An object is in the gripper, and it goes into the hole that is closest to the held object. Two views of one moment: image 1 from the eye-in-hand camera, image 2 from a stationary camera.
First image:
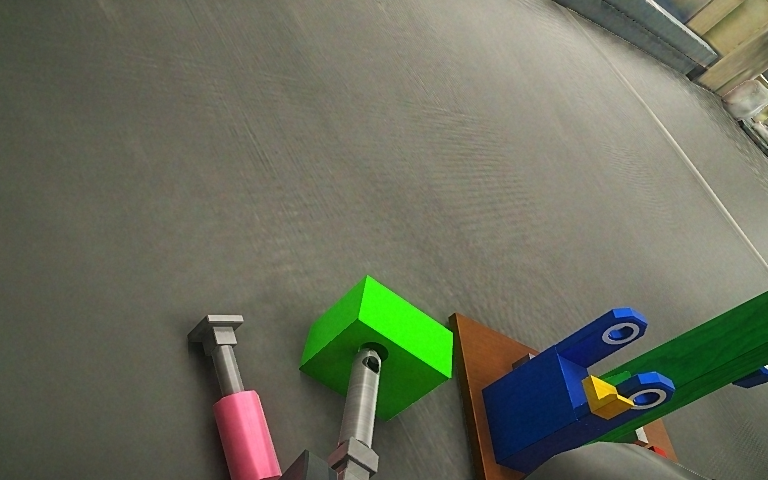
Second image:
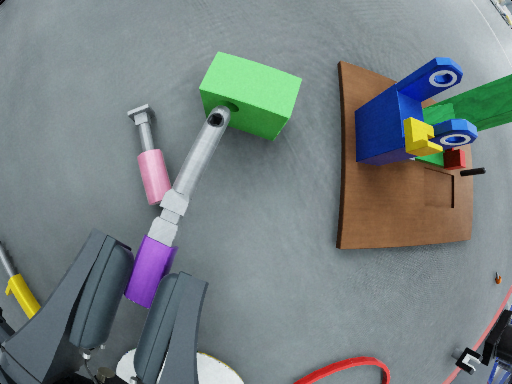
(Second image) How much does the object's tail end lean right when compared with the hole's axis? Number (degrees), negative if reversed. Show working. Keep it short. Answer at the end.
Leading end at (224, 109)
50 mm back along its center line: (177, 204)
If it were straight, that would be at (187, 207)
The difference has a component of 10.4 px left
At about 2.25 px/mm, that's 10.4 / 2.25 = 4.6 mm
Its tail end leans asin(4.6 / 50) = 5° that way, so its leading end points right
Answer: -5
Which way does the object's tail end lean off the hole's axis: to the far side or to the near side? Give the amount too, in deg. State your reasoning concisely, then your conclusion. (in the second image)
If it were straight, the object would be seen about 67° from end-on
It's seen about 60° from end-on
Its tail end leans 67 - 60 = 7° to the near side, so its leading end points to the far side
Answer: 7° to the near side
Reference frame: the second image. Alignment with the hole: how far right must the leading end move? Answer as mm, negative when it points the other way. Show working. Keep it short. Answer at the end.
Leading end at (224, 109), hole at (228, 106)
Gap along the axis ≈ 1.8 mm
Pushed straight in, it lands at (225, 106)
Its miss has a component of 2.7 px left
Scale that way ≈ 2.04 px/mm
Offset = 2.7 / 2.04 = 1.3 mm
Answer: 1.3
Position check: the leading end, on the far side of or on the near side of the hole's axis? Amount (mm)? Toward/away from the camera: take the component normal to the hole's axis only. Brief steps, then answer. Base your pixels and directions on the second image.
The second image: leading end at (224, 109), hole at (228, 106)
The first image: leading end at (367, 355), hole at (373, 352)
Let g be the gap along the axis, d the offset away from the second image's camera, and s the offset to the right in the second image
s ≈ -1.3 mm
In the second image it looks 2.1 mm out along the axis: 0.92 g + 0.4 d = 2.1
In the first image it looks -1.8 mm across the axis (right is positive): -0.66 d + 0.75 s = -1.8
Solving: g = 1.7 mm, d = 1.2 mm
Answer: 1.2 mm to the far side
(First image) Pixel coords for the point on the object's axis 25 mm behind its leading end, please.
(360, 403)
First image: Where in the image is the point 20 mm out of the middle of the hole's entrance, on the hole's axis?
(365, 396)
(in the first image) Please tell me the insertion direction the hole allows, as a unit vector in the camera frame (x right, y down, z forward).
[0.11, -0.61, 0.79]
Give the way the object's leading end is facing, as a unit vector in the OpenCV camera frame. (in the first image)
[0.07, -0.48, 0.88]
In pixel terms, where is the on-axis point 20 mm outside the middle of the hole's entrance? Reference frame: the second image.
(213, 143)
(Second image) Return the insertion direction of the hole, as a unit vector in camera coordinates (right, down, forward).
[0.31, -0.95, 0.09]
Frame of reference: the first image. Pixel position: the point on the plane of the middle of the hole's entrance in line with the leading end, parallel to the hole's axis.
(368, 351)
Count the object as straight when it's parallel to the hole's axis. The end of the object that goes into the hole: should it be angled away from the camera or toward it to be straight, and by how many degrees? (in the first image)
Toward the camera, 9°
